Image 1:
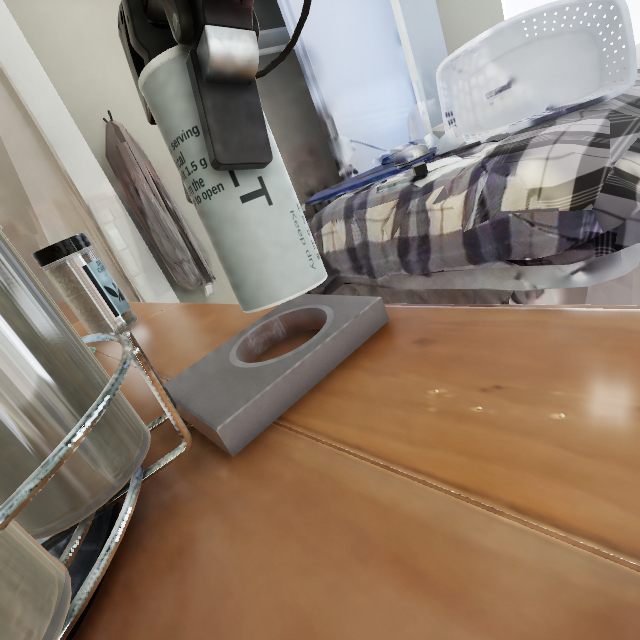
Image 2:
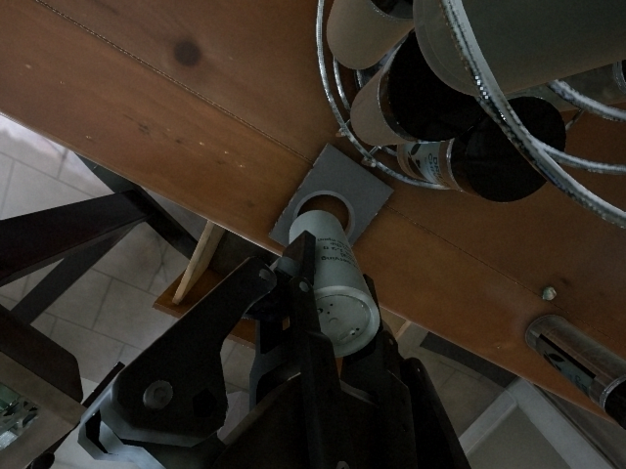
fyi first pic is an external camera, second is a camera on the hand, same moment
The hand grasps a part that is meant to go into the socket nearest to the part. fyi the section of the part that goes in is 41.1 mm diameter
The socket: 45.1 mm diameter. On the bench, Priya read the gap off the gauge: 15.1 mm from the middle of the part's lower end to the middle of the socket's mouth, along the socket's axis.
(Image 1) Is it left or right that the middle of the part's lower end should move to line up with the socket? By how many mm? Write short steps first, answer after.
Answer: Leading end at (285, 294), socket at (281, 333)
Gap along the axis ≈ 15.1 mm
Pushed straight in, it lands at (298, 323)
Its miss has a component of 20.4 px right
Scale that way ≈ 2.19 px/mm
Offset = 20.4 / 2.19 = 9.3 mm
Answer: Left, 9.3 mm

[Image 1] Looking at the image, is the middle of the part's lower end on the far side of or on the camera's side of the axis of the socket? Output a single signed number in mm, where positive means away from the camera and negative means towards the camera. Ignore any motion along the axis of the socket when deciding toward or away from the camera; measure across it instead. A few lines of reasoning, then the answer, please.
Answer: Image 1: leading end at (285, 294), socket at (281, 333)
Image 2: leading end at (316, 234), socket at (324, 221)
Let g be the gap along the axis, d the offset away from image 1's camera, and s the offset to the right in image 1
s ≈ 9.3 mm
In image 1 it looks 14.5 mm out along the axis: 0.93 g + 0.37 d - 0.01 s = 14.5
In image 2 it looks 7.2 mm out along the axis: 0.27 g + 0.95 d + 0.17 s = 7.2
Solving: g = 15.0 mm, d = 1.6 mm
Answer: 1.6

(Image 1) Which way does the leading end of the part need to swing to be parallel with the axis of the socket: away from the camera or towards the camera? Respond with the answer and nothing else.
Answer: Away
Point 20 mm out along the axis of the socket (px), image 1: (262, 294)
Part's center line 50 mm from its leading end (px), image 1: (238, 184)
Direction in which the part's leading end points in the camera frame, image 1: [0.37, 0.90, 0.23]
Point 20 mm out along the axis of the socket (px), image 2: (326, 228)
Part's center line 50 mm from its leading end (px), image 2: (323, 270)
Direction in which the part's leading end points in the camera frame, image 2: [-0.08, -0.44, 0.89]
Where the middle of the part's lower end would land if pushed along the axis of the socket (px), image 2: (315, 228)
